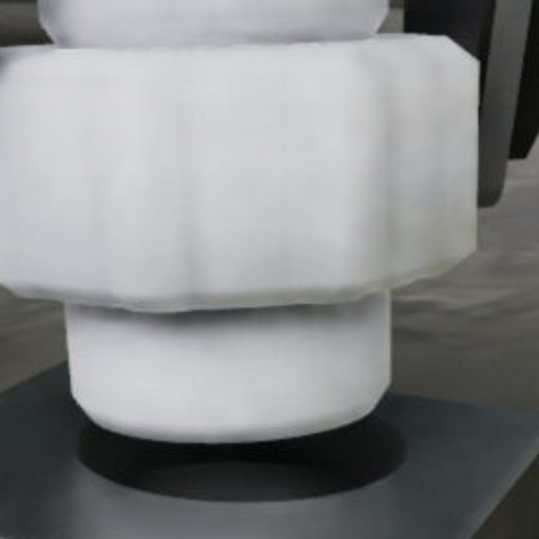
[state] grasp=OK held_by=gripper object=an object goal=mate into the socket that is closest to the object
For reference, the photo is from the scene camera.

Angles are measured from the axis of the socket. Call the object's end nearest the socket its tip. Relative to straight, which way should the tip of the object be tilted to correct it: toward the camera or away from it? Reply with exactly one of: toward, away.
away
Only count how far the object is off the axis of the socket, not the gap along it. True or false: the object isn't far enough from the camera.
False
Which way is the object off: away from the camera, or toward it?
away
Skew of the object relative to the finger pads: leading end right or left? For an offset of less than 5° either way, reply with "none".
none
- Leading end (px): (232, 404)
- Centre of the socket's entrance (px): (241, 442)
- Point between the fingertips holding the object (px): (210, 190)
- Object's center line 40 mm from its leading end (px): (218, 93)
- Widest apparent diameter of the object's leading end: 301 px
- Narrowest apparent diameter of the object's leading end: 75 px
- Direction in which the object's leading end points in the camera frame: [0.03, 0.92, 0.38]
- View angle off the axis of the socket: 71.2°
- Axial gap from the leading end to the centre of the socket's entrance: 4 mm
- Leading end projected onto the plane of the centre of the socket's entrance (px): (232, 432)
